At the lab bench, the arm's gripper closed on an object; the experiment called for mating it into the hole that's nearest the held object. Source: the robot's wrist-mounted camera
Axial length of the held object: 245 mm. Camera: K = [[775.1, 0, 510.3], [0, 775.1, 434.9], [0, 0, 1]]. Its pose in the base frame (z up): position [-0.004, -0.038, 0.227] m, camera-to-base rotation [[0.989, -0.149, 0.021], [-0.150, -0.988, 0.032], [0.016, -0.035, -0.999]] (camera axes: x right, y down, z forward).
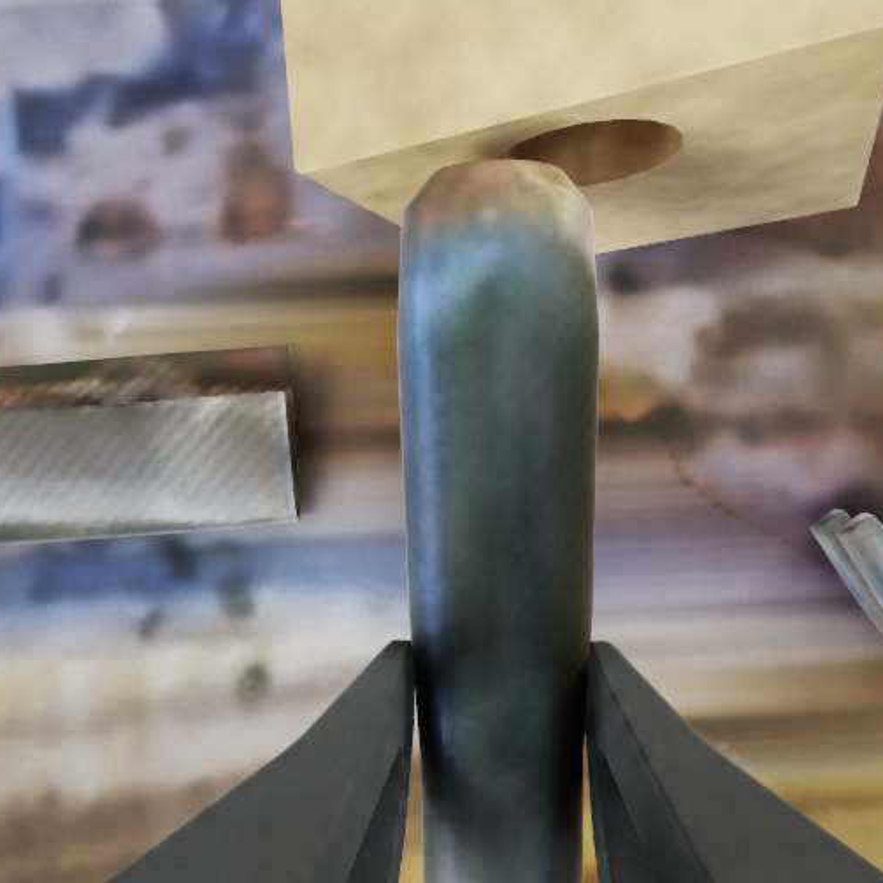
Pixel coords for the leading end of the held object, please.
[496, 177]
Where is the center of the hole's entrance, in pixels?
[586, 157]
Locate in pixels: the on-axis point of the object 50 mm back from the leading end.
[499, 534]
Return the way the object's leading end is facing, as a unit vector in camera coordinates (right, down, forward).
[-0.01, -1.00, -0.06]
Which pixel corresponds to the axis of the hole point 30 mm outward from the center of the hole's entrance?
[605, 349]
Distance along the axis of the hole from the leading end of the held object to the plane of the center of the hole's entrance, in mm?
6.5 mm
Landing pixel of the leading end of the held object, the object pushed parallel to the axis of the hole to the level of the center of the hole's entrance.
[491, 130]
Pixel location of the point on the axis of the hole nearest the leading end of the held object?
[590, 198]
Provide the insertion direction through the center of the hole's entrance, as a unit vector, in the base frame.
[0.06, 1.00, 0.00]
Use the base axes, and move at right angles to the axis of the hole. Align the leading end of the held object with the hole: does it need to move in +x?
yes
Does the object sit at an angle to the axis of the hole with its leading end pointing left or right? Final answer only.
right
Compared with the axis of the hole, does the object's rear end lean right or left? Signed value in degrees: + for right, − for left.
-5
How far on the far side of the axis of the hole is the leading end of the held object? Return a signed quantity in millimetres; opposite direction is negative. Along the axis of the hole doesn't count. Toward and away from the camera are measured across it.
-13.9
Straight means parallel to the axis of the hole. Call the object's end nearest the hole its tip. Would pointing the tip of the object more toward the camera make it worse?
Yes
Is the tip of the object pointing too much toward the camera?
Yes
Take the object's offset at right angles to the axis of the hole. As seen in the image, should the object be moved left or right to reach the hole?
Right
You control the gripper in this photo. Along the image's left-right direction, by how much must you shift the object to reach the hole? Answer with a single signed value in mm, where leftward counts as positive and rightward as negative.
-13.5 mm
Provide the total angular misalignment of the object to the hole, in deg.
7°
